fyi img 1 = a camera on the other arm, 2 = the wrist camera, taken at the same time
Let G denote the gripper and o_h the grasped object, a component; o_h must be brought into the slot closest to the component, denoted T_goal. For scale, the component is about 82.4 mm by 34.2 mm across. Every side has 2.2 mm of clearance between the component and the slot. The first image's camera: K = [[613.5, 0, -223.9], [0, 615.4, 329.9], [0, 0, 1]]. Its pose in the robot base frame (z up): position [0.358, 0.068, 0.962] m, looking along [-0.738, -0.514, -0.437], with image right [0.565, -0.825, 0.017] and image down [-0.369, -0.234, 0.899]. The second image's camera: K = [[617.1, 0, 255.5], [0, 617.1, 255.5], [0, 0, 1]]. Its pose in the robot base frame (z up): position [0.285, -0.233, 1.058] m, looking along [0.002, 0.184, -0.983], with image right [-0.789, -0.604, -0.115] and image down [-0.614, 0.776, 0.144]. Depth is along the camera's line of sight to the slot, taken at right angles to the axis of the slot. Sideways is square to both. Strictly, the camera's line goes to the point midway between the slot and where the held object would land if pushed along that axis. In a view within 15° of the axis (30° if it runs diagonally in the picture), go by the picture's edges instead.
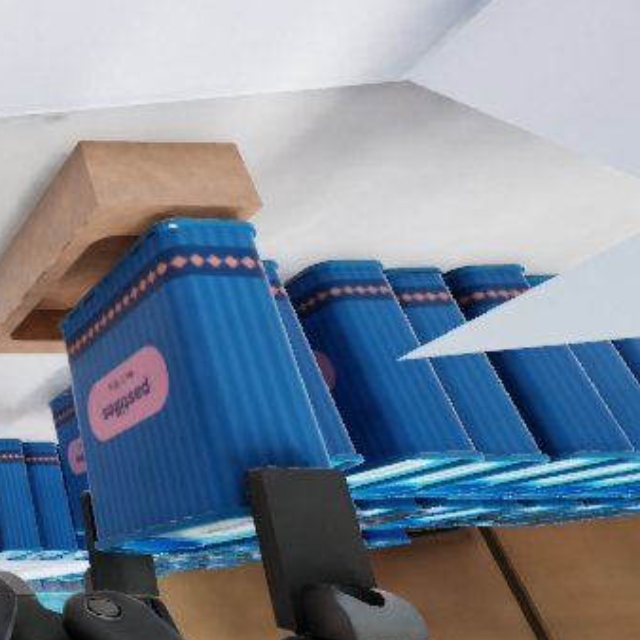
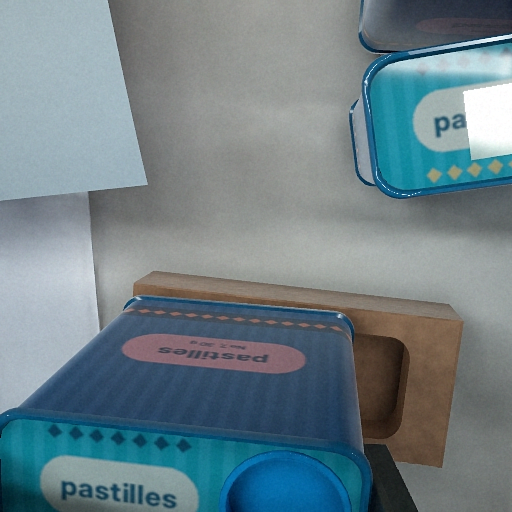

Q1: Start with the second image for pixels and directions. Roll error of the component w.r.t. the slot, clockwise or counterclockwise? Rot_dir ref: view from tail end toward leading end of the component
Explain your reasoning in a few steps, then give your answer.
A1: Across its leading end, its midline runs from (124, 337) to (351, 358)
Matched to the slot, that would run from (124, 334) to (351, 362)
So it's rolled about 2° counterclockwise
So: counterclockwise
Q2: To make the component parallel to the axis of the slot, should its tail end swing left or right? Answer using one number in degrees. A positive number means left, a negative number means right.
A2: 1
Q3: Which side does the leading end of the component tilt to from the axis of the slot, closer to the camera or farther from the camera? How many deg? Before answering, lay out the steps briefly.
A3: If it were straight, the component would be seen about 19° from end-on
It's seen about 22° from end-on
Its tail end leans 22 - 19 = 3° farther from the camera, so its leading end points closer to the camera
So: 3° closer
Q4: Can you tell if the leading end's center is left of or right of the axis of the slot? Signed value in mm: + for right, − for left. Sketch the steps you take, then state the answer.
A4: Leading end at (235, 347), slot at (285, 376)
Gap along the axis ≈ 4.5 mm
Pushed straight in, it lands at (237, 344)
Its miss has a component of 55.2 px left
Scale that way ≈ 2.75 px/mm
Offset = 55.2 / 2.75 = 20.1 mm
So: -20.1
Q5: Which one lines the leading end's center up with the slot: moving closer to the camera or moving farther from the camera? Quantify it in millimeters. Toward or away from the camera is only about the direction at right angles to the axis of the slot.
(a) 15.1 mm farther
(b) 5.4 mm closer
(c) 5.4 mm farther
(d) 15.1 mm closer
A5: c
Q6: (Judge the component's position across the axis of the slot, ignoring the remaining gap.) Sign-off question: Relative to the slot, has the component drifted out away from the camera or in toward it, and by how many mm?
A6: In toward the camera, 5.4 mm
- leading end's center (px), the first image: (142, 283)
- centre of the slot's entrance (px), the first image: (90, 296)
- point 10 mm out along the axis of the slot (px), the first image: (96, 317)
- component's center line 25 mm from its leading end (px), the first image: (156, 342)
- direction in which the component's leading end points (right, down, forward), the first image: [0.05, -0.90, 0.43]
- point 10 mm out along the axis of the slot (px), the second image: (283, 385)
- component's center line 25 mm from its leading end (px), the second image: (224, 375)
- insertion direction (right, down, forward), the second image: [0.11, -0.14, 0.98]
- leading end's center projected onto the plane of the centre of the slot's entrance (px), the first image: (138, 272)
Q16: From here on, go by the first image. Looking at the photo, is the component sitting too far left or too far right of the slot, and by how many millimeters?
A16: Too far right, 18.5 mm
